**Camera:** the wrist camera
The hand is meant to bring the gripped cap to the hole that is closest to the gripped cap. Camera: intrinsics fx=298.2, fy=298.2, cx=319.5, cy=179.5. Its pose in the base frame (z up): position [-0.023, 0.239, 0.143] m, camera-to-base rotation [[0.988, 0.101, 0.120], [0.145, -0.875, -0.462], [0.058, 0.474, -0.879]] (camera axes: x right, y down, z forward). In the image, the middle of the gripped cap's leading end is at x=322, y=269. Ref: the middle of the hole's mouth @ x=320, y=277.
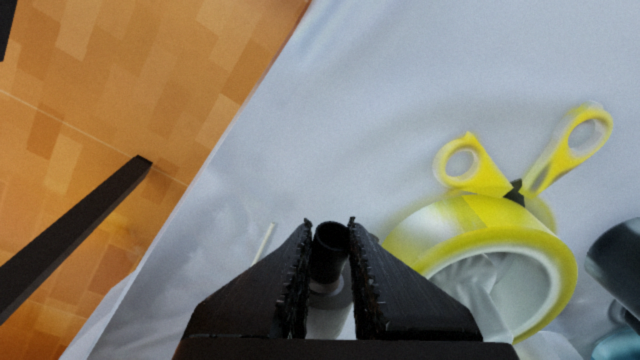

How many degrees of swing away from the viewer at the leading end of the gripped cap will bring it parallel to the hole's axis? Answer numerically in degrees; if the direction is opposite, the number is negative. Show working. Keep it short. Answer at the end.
If it were straight, the gripped cap would be seen about 47° from end-on
It's seen about 39° from end-on
Its rear end leans 47 - 39 = 8° toward the viewer, so its leading end points away from the viewer
Answer: -8
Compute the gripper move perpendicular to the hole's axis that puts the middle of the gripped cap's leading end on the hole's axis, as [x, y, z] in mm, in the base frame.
[-0.4, 0.0, 1.7]
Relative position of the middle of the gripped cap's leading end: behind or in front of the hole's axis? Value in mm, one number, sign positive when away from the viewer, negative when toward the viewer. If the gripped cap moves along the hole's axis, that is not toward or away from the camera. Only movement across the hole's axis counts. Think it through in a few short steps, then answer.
Leading end at x=322, y=269, hole at x=320, y=277
Gap along the axis ≈ 3.4 mm
Pushed straight in, it lands at x=321, y=274
Its miss has a component of 2.5 px away from the viewer
Scale that way ≈ 1.44 px/mm
Offset = 2.5 / 1.44 = 1.7 mm
Answer: 1.7
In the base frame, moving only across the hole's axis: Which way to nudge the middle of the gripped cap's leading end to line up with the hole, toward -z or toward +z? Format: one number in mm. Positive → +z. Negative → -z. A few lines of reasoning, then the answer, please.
Move to the right ≈ 0.1 mm, along [0.95, -0.08, 0.29]
Move away from the viewer ≈ -1.7 mm, along [0.29, -0.02, -0.96]
z: 0.1 × 0.29 + -1.7 × -0.96 = 1.7 mm
Answer: 1.7
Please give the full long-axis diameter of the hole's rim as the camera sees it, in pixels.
40 px
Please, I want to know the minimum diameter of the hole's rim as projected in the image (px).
29 px
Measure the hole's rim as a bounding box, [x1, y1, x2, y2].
[301, 262, 339, 293]
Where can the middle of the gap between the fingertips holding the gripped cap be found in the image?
x=330, y=231
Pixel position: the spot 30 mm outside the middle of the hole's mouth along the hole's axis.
x=335, y=229
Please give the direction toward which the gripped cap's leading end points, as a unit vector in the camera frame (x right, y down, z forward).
[-0.21, 0.79, 0.57]
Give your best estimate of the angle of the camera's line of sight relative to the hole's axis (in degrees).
46°
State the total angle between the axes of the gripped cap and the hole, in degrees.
8°
